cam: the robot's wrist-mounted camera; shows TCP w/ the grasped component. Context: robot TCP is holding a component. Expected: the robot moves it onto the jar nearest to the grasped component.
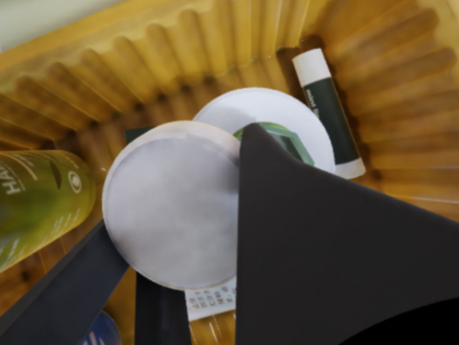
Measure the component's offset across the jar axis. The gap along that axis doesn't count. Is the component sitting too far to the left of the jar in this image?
Yes

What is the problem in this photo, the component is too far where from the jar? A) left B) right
A

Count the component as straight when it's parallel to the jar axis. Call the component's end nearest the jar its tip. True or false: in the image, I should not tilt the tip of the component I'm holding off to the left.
False

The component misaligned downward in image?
Yes

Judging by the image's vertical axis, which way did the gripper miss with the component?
Down

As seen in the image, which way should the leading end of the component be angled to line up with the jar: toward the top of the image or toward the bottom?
bottom

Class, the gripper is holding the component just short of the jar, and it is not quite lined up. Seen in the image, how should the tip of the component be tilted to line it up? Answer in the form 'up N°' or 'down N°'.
down 13°

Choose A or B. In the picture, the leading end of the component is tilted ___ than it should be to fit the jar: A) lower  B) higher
B
